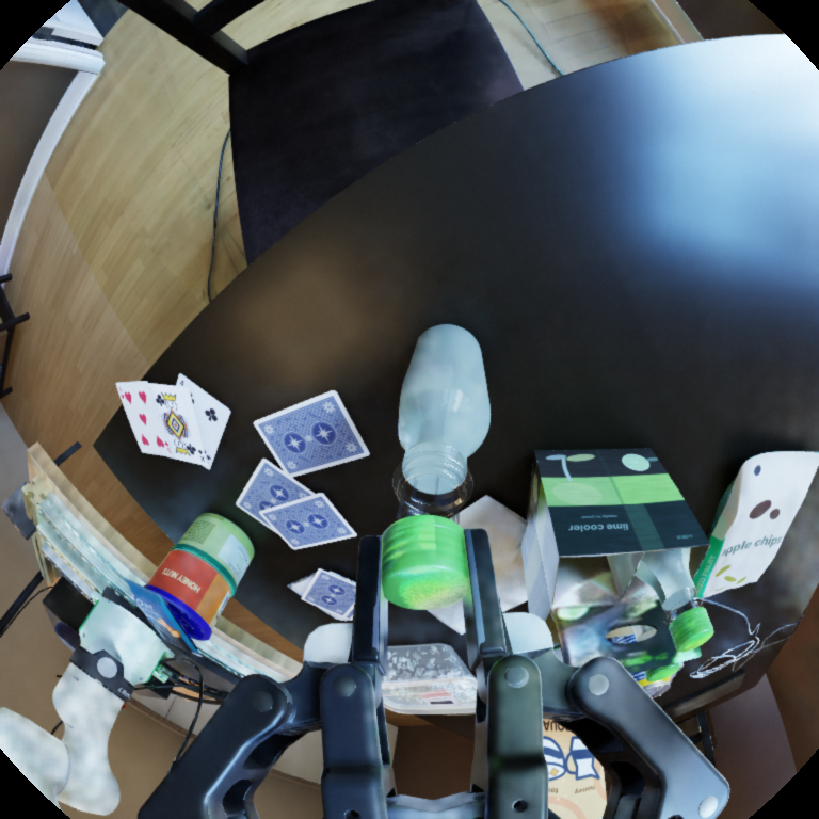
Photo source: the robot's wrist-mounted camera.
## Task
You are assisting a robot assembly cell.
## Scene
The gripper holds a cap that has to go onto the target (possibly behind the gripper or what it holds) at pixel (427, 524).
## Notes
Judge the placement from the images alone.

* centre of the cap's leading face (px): [424, 541]
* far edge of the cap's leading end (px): [420, 564]
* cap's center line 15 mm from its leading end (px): [425, 583]
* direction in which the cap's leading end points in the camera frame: [0.01, -0.53, 0.85]
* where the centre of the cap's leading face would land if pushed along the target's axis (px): [426, 522]

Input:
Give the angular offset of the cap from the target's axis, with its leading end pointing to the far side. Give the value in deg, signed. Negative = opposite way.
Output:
-4

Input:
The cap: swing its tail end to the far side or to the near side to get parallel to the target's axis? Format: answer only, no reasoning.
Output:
near side

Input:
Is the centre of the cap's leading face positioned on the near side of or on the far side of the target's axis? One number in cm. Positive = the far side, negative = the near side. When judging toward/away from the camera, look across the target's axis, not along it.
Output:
-0.09

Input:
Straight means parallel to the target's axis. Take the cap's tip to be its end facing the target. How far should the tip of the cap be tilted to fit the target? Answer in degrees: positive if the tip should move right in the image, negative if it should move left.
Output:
+7°

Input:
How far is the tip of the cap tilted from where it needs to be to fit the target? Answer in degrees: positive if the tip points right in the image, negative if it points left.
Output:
-7°
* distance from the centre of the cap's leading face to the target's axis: 0.10 cm
